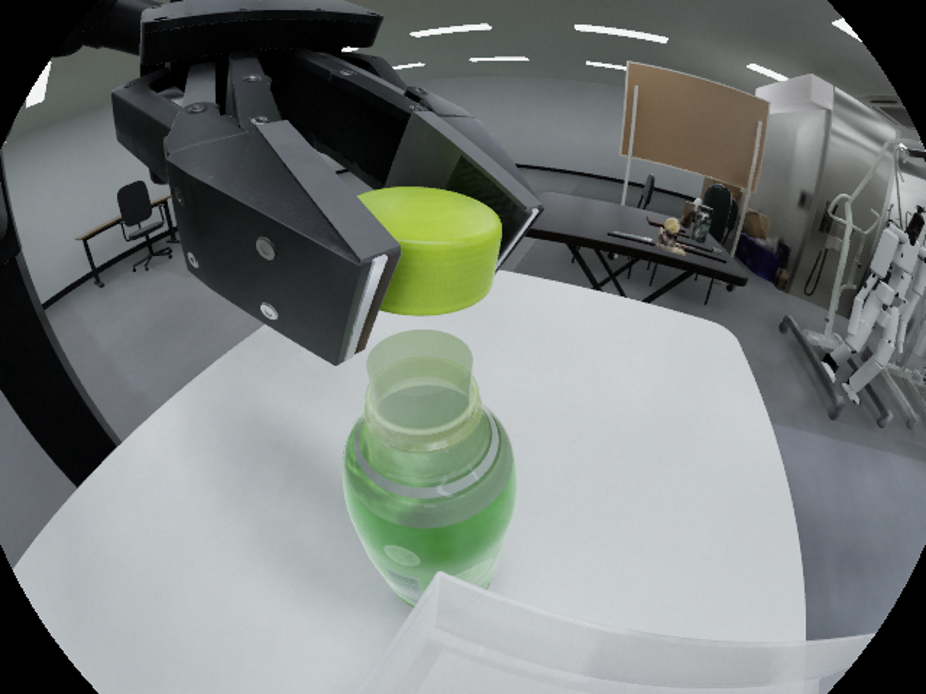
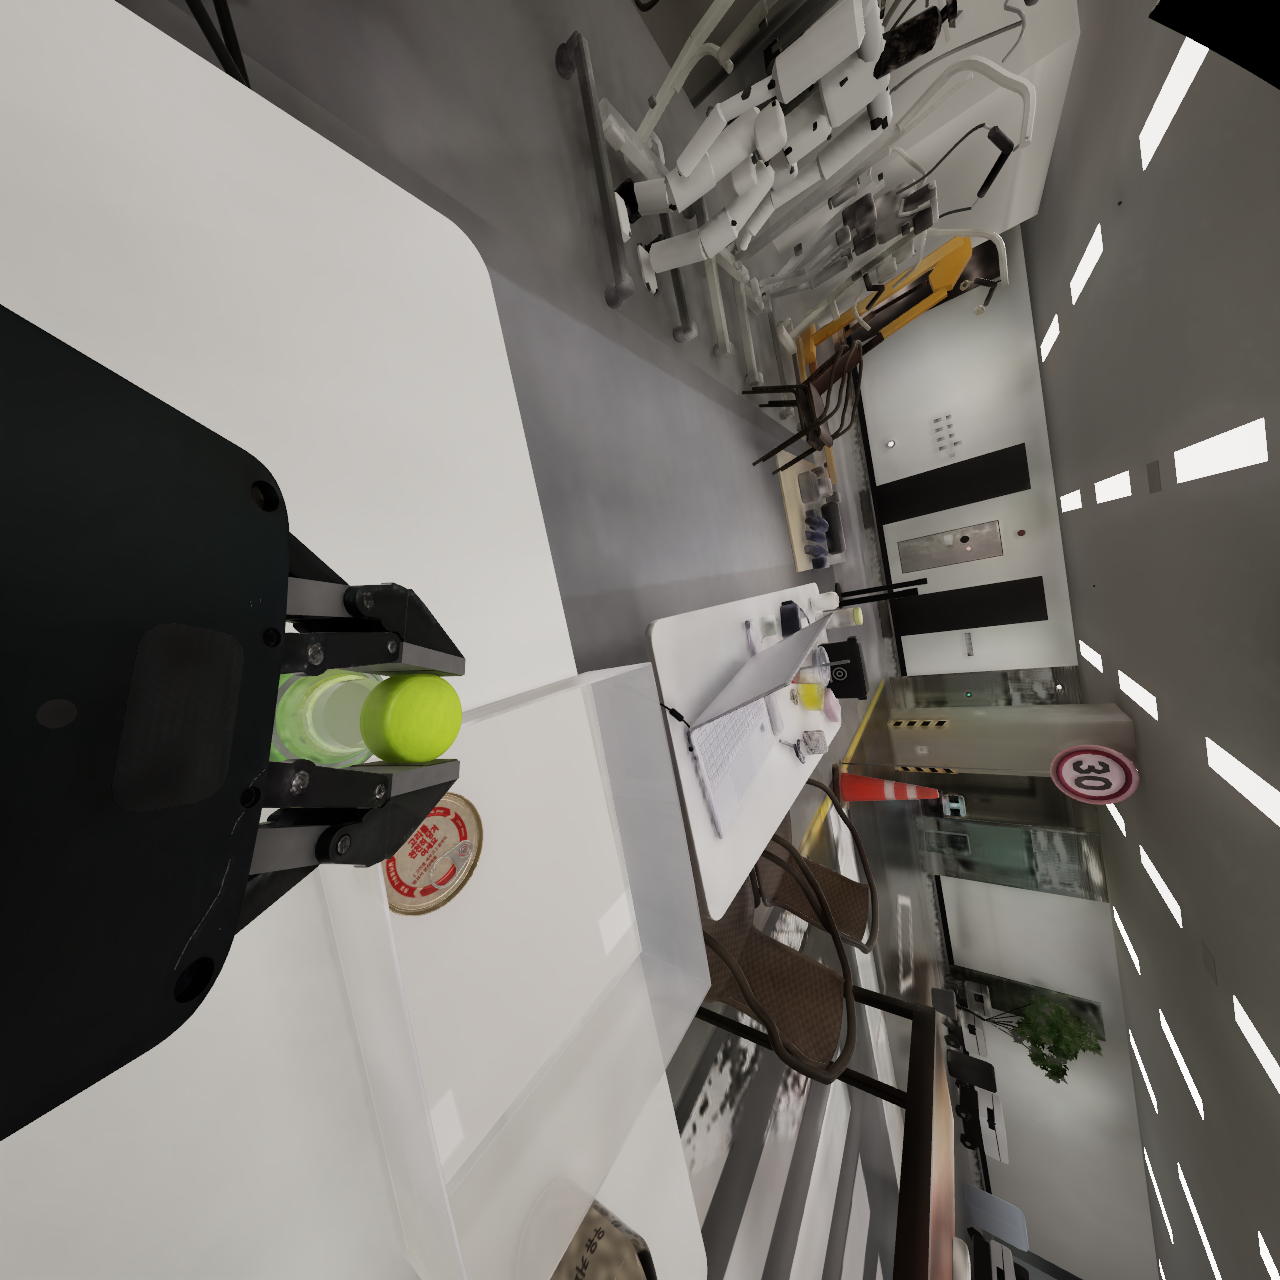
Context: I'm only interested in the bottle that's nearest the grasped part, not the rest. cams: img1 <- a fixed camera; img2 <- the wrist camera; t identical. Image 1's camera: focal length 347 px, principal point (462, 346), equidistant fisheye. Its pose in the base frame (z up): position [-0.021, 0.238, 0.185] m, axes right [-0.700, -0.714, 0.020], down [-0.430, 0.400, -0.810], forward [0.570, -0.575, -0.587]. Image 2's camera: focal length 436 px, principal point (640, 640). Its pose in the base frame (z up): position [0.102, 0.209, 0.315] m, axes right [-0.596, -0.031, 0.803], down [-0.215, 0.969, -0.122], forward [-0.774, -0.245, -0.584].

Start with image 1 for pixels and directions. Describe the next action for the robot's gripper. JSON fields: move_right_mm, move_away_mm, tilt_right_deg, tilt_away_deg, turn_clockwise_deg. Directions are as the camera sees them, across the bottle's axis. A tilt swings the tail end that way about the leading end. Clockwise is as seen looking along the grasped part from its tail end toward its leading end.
{"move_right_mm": -0.4, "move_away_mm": 3.9, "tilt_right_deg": -6, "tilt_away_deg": 7, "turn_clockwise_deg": 0}

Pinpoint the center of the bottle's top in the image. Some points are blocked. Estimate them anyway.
(419, 358)

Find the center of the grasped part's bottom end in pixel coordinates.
(415, 268)

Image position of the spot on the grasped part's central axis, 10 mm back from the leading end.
(419, 220)

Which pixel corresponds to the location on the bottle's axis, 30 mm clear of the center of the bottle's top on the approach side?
(412, 236)

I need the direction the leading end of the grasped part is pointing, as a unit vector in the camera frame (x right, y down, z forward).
[-0.13, 0.73, 0.67]

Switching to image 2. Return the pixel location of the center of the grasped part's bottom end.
(404, 717)

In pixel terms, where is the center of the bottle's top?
(363, 712)

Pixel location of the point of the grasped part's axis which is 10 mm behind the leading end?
(423, 717)

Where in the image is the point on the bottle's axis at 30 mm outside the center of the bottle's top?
(402, 710)

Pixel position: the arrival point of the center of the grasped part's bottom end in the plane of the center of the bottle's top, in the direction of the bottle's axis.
(372, 719)

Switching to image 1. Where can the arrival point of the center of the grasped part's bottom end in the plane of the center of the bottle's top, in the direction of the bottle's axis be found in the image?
(421, 368)
